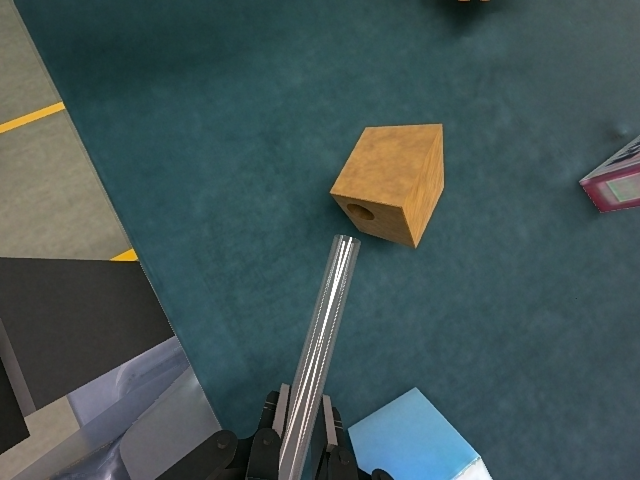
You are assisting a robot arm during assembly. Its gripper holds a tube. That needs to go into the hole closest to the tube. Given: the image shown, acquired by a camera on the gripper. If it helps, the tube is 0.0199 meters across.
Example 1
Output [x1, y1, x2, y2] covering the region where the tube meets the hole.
[240, 170, 430, 360]
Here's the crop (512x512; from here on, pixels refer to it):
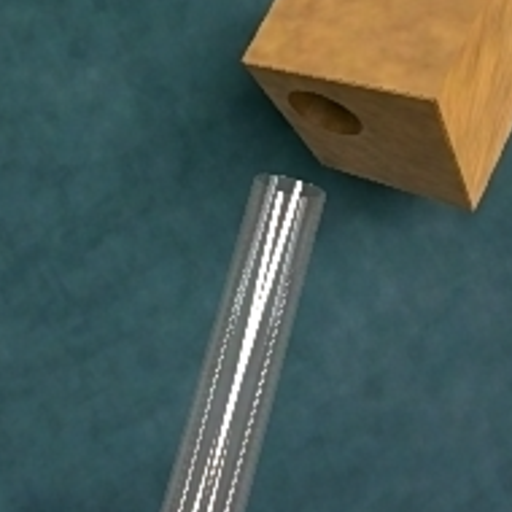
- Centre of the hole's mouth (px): (324, 113)
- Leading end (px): (290, 186)
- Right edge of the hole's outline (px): (361, 132)
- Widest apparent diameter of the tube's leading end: 74 px
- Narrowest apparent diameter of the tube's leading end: 16 px
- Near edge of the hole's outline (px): (331, 99)
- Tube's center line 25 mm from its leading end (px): (266, 275)
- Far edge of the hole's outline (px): (318, 125)
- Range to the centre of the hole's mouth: 16.1 cm
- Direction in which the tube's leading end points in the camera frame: [0.28, -0.94, 0.18]
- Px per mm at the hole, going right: 3.6
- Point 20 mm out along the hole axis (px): (292, 174)
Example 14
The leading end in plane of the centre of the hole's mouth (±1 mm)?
No
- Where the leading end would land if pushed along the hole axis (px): (328, 112)
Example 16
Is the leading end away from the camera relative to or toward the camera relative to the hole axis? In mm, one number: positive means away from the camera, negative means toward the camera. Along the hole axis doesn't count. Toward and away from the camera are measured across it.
-2.5
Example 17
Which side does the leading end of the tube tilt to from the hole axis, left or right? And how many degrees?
Left, 12 degrees
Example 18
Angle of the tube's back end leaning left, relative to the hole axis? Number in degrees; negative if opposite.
-12
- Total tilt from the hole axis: 12 degrees
